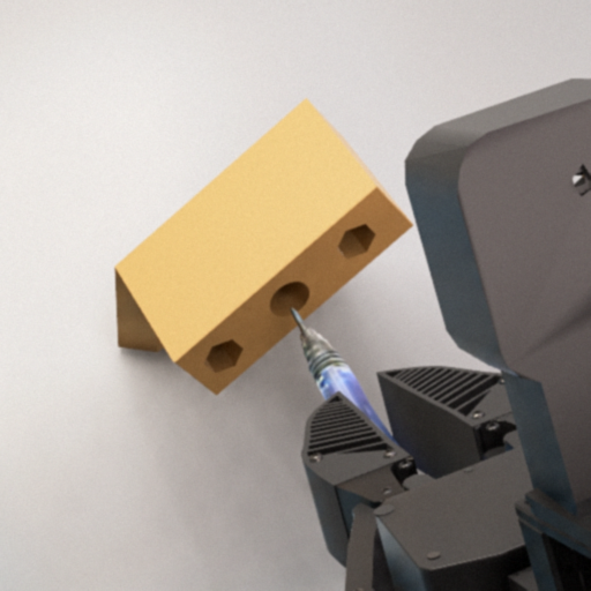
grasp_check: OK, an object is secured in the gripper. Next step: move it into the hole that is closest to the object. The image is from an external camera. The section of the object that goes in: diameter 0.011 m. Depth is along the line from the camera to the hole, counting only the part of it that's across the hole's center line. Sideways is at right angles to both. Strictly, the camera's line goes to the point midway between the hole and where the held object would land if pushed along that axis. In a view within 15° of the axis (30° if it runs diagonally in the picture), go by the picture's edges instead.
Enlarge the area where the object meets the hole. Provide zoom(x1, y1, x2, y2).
zoom(210, 210, 380, 380)
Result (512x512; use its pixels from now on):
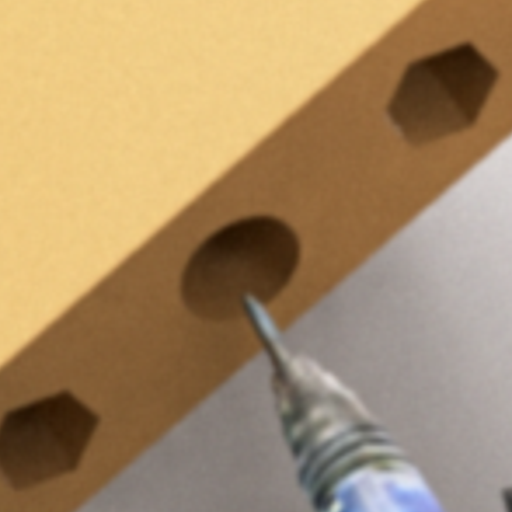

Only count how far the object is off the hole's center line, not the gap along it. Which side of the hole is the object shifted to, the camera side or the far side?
The far side, 1.6 mm.

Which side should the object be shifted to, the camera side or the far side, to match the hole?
The camera side, 1.6 mm.

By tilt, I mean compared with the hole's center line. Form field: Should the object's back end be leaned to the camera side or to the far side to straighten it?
The back end should be leaned 7° to the camera side.

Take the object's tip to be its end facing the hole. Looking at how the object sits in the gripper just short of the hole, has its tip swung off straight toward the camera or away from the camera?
Its tip has swung 7° toward the camera.
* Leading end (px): [244, 295]
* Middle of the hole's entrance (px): [240, 269]
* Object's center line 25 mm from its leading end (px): [352, 472]
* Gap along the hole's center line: 0.19 cm
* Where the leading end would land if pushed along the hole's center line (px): [236, 284]
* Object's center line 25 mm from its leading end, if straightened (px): [353, 450]
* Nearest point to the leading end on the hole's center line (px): [248, 280]
